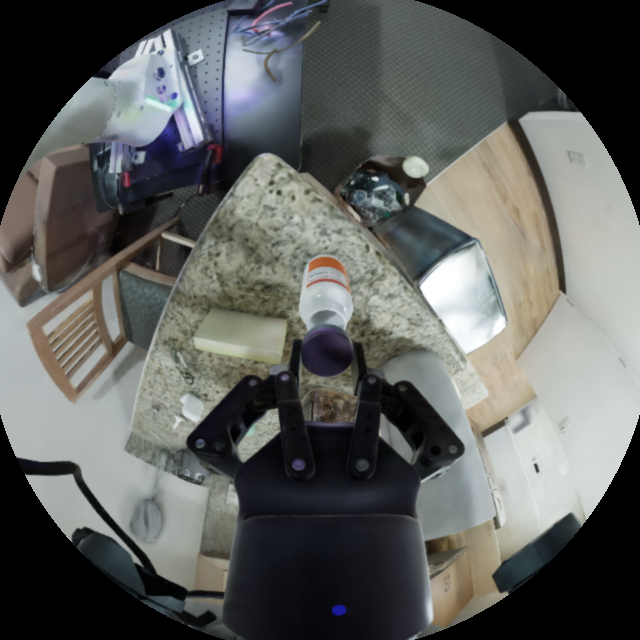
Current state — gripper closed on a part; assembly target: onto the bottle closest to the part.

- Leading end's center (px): [326, 347]
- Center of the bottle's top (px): [326, 325]
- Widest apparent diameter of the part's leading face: 50 px
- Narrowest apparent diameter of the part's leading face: 44 px
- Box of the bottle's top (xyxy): [306, 308, 346, 340]
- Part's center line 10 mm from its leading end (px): [327, 353]
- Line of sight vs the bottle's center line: 38°
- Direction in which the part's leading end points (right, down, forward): [-0.01, -0.37, 0.93]
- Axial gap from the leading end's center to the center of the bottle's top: 22 mm
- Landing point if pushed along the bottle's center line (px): [326, 329]

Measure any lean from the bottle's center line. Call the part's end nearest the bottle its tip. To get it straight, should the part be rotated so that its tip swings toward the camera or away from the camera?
Toward the camera

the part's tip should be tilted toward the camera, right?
yes

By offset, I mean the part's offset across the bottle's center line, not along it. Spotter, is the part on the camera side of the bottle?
No

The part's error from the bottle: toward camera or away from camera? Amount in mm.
Away from camera, 4 mm.
